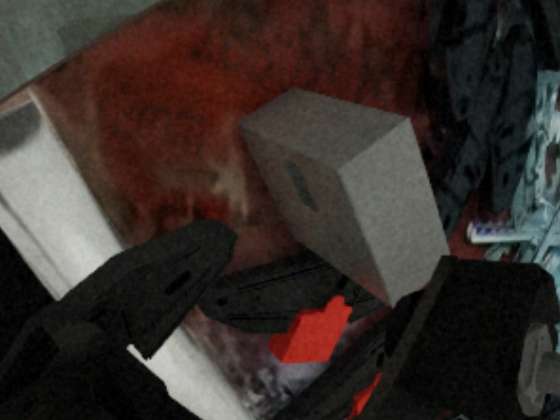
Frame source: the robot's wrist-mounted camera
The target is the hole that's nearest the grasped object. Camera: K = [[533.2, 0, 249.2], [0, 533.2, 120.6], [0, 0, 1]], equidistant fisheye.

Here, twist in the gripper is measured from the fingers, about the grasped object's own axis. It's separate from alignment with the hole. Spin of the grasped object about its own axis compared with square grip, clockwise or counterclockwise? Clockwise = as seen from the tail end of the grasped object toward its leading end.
Clockwise
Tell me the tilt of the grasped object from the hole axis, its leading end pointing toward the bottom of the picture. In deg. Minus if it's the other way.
-7
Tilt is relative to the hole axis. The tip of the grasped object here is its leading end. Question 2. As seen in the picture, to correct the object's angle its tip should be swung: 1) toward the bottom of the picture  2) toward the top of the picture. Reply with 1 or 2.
1
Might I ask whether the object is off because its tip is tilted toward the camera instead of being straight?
No
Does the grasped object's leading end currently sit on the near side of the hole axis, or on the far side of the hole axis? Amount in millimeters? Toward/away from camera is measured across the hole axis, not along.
Can't tell exactly from this view: somewhere between 2.0 mm to the near side and 9.0 mm to the far side. A closer look or another angle would help.
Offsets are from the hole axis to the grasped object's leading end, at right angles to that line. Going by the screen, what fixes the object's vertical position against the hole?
Bring it lower
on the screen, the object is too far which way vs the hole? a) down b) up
b
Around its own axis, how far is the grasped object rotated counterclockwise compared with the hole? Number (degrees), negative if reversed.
-19
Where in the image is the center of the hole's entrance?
[299, 184]
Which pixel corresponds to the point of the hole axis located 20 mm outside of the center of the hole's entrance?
[257, 213]
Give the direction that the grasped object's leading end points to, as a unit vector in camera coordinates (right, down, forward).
[0.71, -0.57, 0.42]
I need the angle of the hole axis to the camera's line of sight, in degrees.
73
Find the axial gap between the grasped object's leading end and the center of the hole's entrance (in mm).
31.5
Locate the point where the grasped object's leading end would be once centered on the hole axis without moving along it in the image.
[232, 230]
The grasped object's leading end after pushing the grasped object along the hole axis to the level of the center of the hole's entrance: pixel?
[294, 182]
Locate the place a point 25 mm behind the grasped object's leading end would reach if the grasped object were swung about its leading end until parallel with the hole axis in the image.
[173, 264]
